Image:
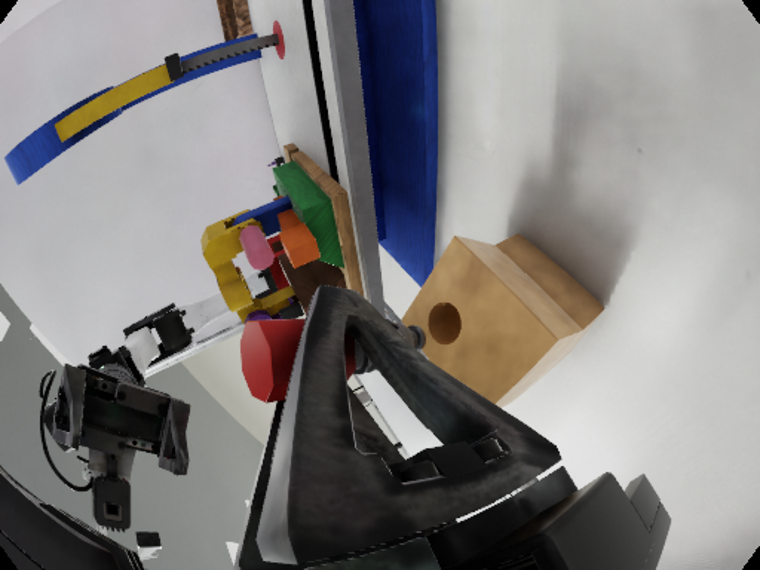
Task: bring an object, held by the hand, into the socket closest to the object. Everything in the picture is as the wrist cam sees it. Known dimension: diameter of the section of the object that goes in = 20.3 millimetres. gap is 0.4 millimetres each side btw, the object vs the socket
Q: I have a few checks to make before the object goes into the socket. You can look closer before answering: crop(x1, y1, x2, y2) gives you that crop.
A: crop(280, 240, 510, 470)
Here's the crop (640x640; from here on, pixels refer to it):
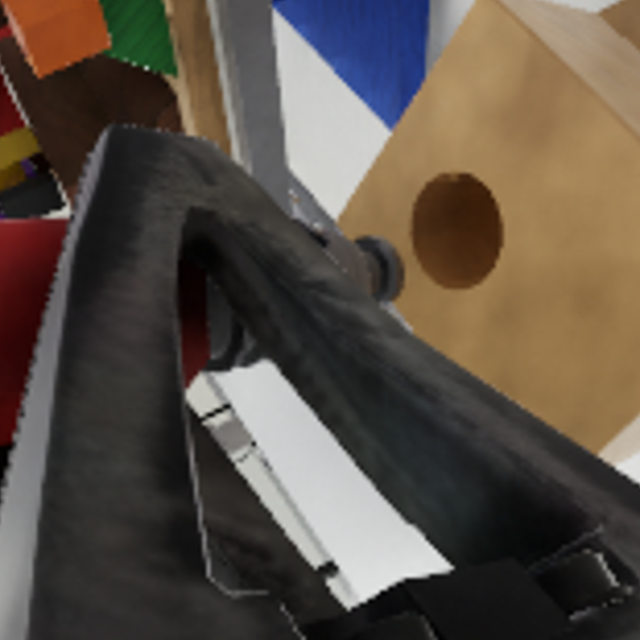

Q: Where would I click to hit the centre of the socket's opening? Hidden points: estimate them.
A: [454, 230]

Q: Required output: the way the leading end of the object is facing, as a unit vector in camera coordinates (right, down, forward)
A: [0.70, 0.02, 0.71]

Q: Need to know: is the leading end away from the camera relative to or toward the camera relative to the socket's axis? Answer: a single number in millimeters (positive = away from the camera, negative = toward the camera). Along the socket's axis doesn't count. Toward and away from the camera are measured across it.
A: 3.1

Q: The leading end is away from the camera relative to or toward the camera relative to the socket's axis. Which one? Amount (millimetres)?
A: Away, 3.1 mm

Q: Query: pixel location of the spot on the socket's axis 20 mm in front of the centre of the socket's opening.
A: [374, 238]

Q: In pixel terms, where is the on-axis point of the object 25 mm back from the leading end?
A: [270, 289]

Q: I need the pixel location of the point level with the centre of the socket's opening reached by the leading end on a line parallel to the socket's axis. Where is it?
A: [444, 262]

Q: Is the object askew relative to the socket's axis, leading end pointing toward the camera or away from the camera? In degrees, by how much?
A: Away, 6 degrees

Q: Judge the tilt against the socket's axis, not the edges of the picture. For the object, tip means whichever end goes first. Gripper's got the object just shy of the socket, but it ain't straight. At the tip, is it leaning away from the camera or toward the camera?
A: Away

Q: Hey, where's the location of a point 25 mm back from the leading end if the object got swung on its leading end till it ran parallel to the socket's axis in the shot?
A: [256, 285]

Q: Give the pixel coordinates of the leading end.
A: [377, 271]

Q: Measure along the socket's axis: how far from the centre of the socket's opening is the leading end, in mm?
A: 17.0 mm

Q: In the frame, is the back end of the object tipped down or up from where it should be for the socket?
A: down

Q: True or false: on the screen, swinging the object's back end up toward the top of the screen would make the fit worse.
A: False
